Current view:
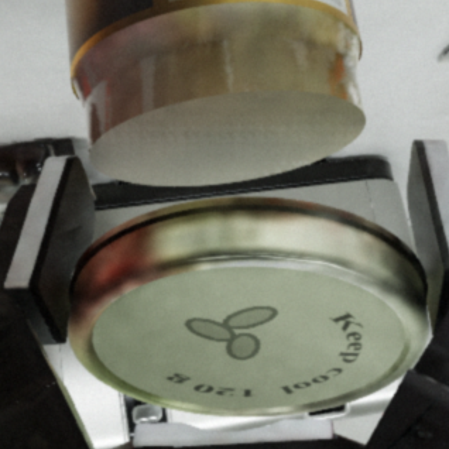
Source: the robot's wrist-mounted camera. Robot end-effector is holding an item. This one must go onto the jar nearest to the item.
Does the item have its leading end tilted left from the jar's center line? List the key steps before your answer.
Leading end at (249, 302)
10 mm back along its center line: (249, 345)
If it were straight, that would be at (256, 350)
The difference has a component of 6.3 px left
At about 4.82 px/mm, that's 6.3 / 4.82 = 1.3 mm
Its rear end leans asin(1.3 / 10) = 7° that way, so its leading end points right
=> no
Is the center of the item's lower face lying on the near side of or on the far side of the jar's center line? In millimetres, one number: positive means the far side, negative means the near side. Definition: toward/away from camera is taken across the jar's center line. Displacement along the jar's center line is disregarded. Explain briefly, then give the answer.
Leading end at (249, 302), jar at (229, 146)
Gap along the axis ≈ 39.3 mm
Pushed straight on, it lands at (225, 130)
Its miss has a component of 16.0 px to the near side
Scale that way ≈ 1.36 px/mm
Offset = 16.0 / 1.36 = 11.8 mm
=> -11.8
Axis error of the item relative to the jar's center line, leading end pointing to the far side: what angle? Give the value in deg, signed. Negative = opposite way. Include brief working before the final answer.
If it were straight, the item would be seen about 84° from end-on
It's seen about 61° from end-on
Its rear end leans 84 - 61 = 23° to the near side, so its leading end points to the far side
=> 23
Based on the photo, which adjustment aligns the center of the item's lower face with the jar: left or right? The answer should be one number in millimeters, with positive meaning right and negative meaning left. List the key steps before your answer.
Leading end at (249, 302), jar at (229, 146)
Gap along the axis ≈ 39.3 mm
Pushed straight on, it lands at (225, 130)
Its miss has a component of 2.5 px left
Scale that way ≈ 4.23 px/mm
Offset = 2.5 / 4.23 = 0.6 mm
=> 0.6
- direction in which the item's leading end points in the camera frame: [-0.01, -0.77, 0.64]
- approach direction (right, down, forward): [-0.15, -0.95, 0.28]
